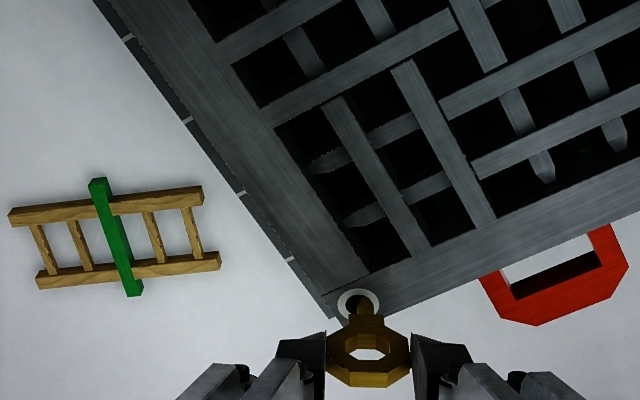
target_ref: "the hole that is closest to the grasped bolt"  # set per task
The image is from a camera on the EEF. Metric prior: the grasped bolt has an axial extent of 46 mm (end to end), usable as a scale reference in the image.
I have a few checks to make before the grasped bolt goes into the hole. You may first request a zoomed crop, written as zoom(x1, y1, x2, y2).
zoom(280, 240, 410, 370)
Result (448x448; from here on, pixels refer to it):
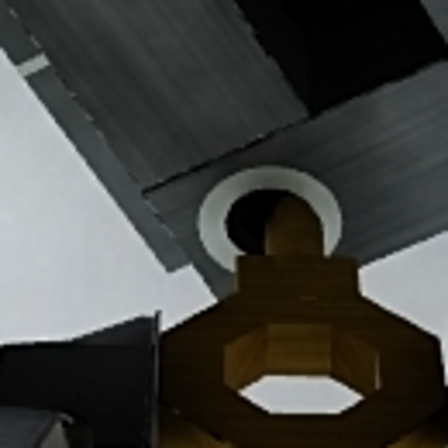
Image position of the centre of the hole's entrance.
(269, 223)
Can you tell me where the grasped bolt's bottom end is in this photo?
(293, 209)
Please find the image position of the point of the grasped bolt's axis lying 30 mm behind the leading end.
(300, 378)
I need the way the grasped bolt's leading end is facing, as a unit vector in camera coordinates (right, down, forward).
[0.04, -0.39, 0.92]
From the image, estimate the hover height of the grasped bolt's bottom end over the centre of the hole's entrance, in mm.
2 mm
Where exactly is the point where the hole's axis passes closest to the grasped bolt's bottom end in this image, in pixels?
(270, 233)
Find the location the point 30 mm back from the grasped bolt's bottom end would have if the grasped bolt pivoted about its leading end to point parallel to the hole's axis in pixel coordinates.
(301, 411)
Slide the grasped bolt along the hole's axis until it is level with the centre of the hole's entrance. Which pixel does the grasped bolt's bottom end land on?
(292, 199)
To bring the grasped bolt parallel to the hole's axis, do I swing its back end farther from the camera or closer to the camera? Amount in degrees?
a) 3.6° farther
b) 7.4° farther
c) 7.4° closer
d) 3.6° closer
b
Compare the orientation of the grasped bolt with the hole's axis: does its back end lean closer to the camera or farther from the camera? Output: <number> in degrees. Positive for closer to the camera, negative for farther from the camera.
7.4
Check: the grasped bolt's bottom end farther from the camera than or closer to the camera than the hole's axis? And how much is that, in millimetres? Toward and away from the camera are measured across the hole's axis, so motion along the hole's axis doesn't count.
closer, 3 mm
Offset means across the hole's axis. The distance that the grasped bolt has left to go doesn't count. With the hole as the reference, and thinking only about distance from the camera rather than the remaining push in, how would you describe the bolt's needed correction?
Further from the camera
